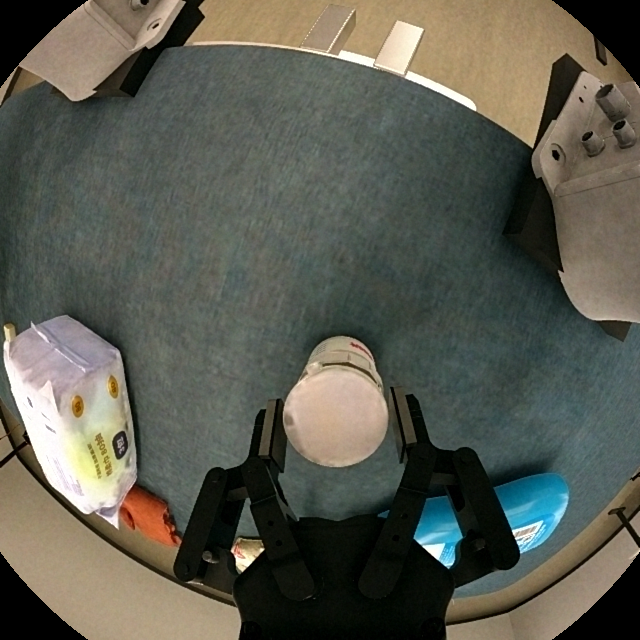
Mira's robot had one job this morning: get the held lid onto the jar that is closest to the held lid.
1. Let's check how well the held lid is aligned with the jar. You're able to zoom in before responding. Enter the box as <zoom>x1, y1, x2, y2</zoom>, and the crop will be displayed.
<zoom>250, 290, 430, 470</zoom>
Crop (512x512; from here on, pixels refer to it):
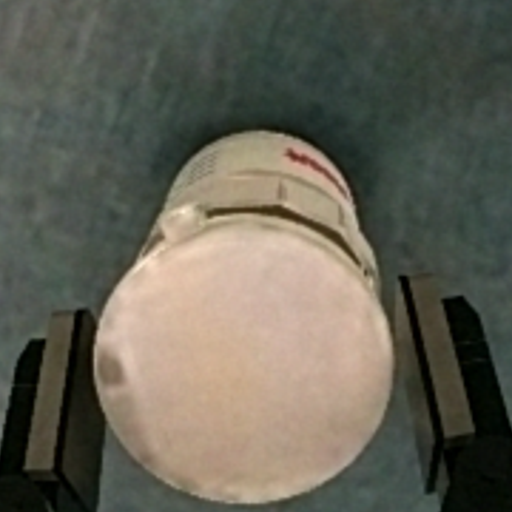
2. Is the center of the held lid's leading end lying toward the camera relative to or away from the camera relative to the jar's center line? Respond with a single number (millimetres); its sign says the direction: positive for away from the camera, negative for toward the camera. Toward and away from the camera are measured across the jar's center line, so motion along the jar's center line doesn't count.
+2.5
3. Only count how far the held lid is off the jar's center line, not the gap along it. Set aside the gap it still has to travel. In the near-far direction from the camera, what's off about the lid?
It's too far from the camera.
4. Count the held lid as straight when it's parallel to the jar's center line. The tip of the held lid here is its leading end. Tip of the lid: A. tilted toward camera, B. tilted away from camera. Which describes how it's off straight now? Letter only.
B
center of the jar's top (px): (252, 313)
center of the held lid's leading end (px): (246, 350)
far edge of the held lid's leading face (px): (235, 473)
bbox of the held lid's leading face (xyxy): [109, 213, 385, 474]
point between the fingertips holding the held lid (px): (246, 329)
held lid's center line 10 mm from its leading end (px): (243, 367)
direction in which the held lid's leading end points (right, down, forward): [0.11, 0.04, 0.99]
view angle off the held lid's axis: 17 deg
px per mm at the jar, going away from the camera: 4.2
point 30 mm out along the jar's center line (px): (245, 408)
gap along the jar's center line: 9.4 mm
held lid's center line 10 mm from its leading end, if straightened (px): (243, 382)
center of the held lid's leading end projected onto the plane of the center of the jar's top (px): (248, 324)
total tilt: 18 deg
